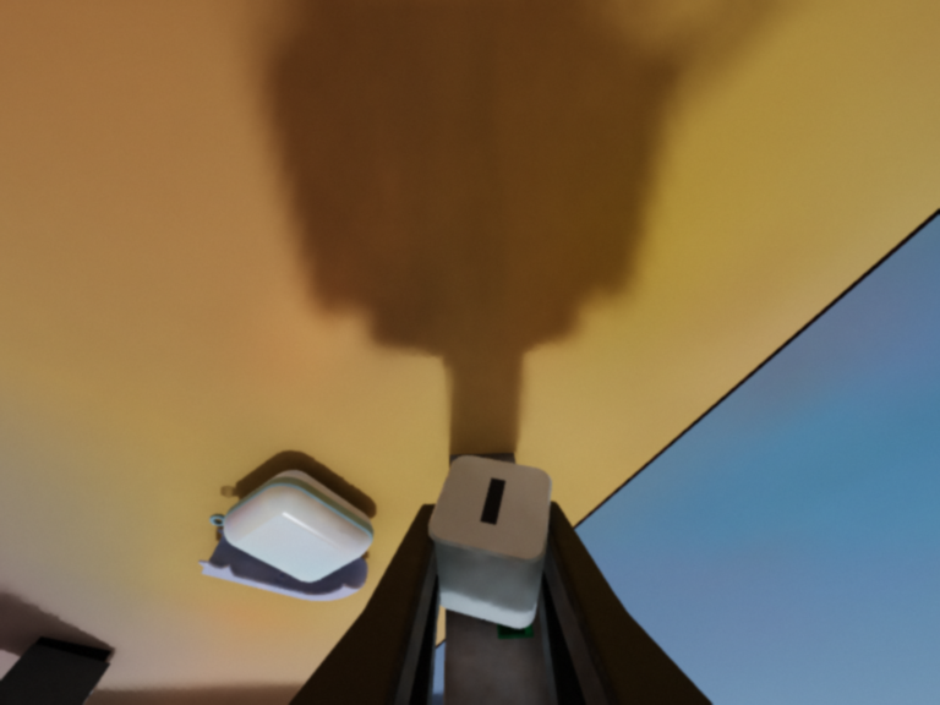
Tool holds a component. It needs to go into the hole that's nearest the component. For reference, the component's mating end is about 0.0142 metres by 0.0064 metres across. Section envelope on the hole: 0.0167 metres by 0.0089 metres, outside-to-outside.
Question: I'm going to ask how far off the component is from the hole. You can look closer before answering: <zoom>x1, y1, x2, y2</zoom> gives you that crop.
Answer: <zoom>380, 460, 600, 680</zoom>
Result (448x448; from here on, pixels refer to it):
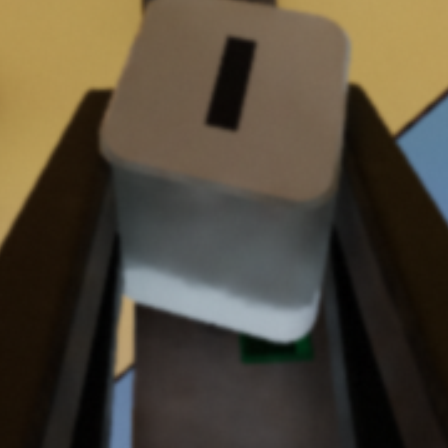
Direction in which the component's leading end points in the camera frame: [0.00, 0.86, 0.51]
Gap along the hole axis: 1 mm
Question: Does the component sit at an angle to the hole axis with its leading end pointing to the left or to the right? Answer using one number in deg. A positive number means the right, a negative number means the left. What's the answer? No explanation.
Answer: 0
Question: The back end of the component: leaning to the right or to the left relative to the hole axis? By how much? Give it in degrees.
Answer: 0°
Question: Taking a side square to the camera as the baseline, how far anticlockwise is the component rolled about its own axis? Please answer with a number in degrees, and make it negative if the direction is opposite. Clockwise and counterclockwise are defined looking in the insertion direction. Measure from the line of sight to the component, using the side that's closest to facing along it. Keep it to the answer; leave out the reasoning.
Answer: -9
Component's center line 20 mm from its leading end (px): (227, 202)
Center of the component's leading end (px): (223, 282)
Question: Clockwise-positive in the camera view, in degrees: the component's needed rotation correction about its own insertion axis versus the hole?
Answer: -17°
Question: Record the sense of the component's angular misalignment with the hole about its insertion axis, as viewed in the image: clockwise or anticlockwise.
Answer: clockwise
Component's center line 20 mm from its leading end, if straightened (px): (226, 200)
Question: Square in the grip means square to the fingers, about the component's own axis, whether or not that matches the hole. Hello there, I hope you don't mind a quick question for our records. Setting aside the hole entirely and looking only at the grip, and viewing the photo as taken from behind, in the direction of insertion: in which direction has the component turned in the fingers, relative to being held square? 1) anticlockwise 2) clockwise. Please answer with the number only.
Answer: 2
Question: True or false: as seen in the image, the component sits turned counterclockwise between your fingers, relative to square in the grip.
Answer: False
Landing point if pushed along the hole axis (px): (223, 285)
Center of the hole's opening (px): (269, 288)
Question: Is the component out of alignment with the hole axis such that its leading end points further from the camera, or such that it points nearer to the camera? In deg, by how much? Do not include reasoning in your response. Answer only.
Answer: 1° further
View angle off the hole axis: 27°
